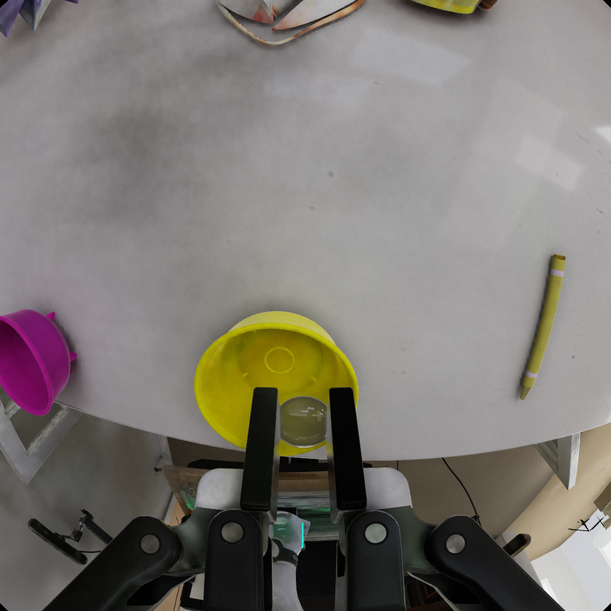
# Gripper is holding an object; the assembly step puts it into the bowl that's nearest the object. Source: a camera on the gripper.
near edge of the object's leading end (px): (305, 394)
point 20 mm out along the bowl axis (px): (270, 441)
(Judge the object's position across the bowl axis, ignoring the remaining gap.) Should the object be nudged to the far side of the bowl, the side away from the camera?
No
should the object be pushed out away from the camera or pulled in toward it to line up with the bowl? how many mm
pulled in toward the camera, 2.0 mm
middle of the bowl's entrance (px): (274, 401)
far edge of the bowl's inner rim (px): (274, 454)
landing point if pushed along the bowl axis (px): (303, 407)
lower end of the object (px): (303, 418)
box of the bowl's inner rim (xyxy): [198, 329, 353, 453]
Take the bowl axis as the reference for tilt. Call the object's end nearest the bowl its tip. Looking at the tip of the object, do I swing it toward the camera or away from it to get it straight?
Toward
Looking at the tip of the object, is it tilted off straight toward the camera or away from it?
Away
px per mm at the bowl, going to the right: 2.8
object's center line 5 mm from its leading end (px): (303, 425)
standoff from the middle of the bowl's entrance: 6.2 mm
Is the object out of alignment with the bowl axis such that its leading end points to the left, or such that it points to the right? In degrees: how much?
right, 1°
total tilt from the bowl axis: 10°
